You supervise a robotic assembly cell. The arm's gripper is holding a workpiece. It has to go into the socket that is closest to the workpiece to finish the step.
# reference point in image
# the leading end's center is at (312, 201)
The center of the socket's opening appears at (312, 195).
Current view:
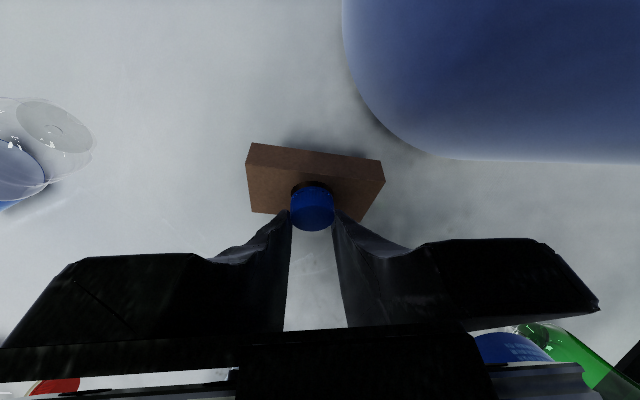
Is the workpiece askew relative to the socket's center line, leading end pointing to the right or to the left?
Left
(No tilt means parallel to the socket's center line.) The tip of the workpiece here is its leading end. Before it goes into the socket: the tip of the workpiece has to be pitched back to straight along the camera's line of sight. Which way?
Toward the lens
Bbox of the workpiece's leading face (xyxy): [290, 186, 333, 214]
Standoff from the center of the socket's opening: 4.9 mm
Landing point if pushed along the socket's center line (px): (312, 196)
